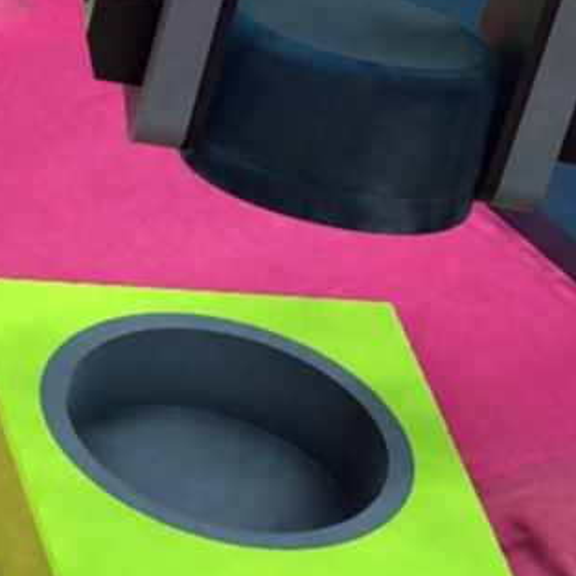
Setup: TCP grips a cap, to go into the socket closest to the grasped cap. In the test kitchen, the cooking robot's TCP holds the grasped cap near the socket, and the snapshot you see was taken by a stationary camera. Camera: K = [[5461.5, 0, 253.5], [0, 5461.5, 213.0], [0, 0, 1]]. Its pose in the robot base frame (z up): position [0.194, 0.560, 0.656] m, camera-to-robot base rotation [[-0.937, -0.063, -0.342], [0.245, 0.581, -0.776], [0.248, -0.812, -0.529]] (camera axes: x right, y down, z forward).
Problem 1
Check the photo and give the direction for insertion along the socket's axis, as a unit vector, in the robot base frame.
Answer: [0.00, 0.00, -1.00]
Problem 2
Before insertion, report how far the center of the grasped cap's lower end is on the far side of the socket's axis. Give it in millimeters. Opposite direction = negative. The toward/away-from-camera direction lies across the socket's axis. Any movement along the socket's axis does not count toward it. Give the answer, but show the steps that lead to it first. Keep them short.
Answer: Bottom at (322, 181), socket at (228, 428)
Gap along the axis ≈ 28.1 mm
Pushed straight in, it lands at (256, 393)
Its miss has a component of 41.3 px to the far side
Scale that way ≈ 5.22 px/mm
Offset = 41.3 / 5.22 = 7.9 mm
So: 7.9
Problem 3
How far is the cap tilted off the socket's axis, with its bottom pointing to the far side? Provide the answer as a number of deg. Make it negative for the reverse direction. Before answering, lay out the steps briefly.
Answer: Bottom at (322, 181)
10 mm back along its center line: (343, 92)
If it were straight, that would be at (346, 103)
The difference has a component of 12.1 px to the far side
At about 4.87 px/mm, that's 12.1 / 4.87 = 2.5 mm
Its top leans asin(2.5 / 10) = 14° that way, so its bottom points to the near side
So: -14
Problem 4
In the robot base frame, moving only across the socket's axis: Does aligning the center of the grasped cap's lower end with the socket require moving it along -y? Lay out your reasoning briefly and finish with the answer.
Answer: Move right ≈ -1.8 mm, along [-0.91, 0.41, 0.00]
Move to the far side ≈ -7.9 mm, along [-0.41, -0.91, 0.00]
y: -1.8 × 0.41 + -7.9 × -0.91 = 6.5 mm
So: No
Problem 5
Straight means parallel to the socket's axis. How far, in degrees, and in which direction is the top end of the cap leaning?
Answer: 4° to the left
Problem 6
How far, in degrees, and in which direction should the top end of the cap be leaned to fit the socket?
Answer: 4° to the right
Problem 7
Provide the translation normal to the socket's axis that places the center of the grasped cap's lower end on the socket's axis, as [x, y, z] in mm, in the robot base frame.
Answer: [4.9, 6.5, 0.0]
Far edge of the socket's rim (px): (255, 340)
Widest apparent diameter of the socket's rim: 332 px
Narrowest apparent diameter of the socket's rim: 187 px
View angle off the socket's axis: 56 deg
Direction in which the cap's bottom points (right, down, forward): [-0.22, 0.93, 0.30]
